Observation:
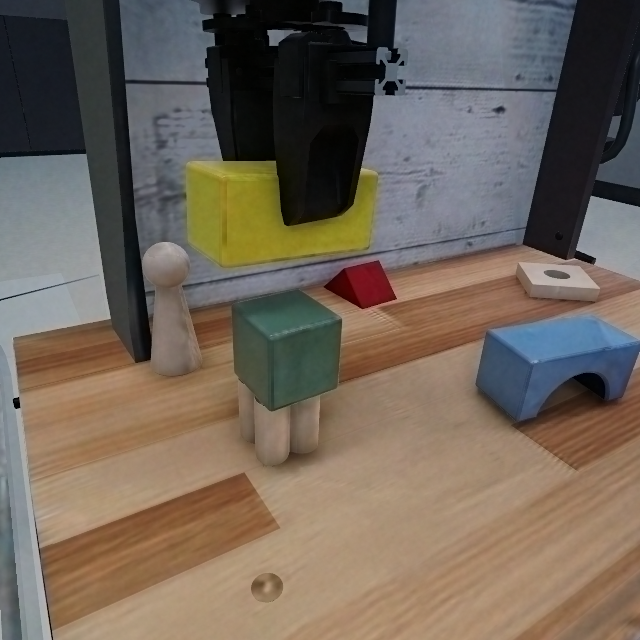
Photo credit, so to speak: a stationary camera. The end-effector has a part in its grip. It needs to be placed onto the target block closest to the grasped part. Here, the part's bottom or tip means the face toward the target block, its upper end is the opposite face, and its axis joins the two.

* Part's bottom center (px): (282, 248)
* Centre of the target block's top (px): (285, 309)
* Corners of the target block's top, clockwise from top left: (229, 302), (299, 286), (344, 317), (268, 337)
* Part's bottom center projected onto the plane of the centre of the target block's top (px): (281, 286)
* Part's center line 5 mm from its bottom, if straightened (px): (282, 235)
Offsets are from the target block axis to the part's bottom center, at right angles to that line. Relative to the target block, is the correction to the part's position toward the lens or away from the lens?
Toward the lens
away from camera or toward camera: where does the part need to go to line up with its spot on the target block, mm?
toward camera, 19.9 mm
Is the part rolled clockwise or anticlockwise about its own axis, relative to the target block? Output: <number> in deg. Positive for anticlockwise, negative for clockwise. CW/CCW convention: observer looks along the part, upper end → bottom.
1.4
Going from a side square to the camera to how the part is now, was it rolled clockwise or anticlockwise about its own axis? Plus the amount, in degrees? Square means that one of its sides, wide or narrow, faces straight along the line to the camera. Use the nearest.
31.6 degrees anticlockwise
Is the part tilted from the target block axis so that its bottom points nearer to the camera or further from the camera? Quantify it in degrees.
2.2 degrees nearer
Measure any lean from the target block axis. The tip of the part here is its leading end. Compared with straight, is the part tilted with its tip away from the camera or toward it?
It's tilted with its tip toward the camera.
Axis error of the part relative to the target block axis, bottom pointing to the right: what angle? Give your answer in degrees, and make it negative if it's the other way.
-2.4
